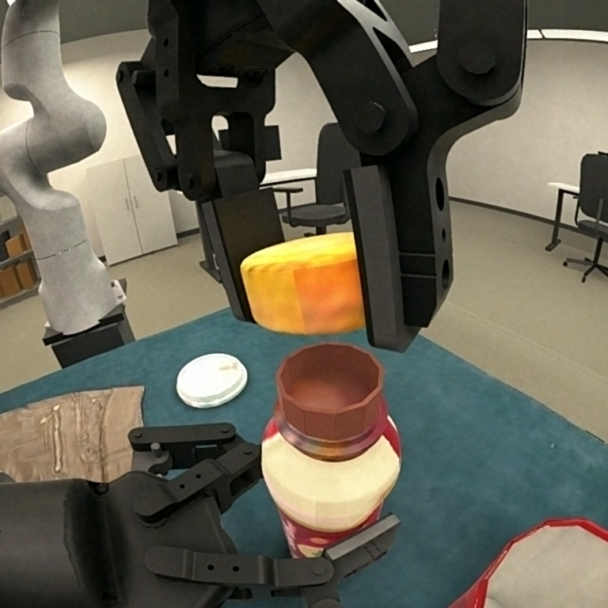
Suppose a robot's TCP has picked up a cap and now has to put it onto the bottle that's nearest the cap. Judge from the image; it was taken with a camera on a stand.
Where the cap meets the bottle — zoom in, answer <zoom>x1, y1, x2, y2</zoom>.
<zoom>140, 210, 440, 510</zoom>
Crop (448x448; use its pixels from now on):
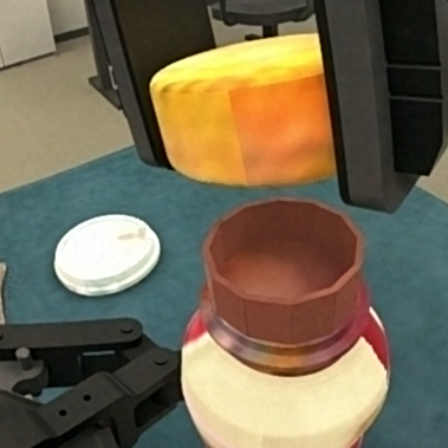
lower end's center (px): [279, 142]
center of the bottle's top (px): [283, 243]
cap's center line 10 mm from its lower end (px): [269, 88]
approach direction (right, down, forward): [0.08, 0.88, 0.47]
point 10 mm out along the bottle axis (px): [281, 203]
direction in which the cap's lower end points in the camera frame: [0.19, 0.92, 0.36]

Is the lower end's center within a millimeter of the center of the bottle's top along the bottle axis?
no
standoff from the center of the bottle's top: 23 mm
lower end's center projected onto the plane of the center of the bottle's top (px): [283, 241]
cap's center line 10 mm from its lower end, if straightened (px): [276, 89]

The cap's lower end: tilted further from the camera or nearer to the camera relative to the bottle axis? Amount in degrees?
nearer, 6 degrees

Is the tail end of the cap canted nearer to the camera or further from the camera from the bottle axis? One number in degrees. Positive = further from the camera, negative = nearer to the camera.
6
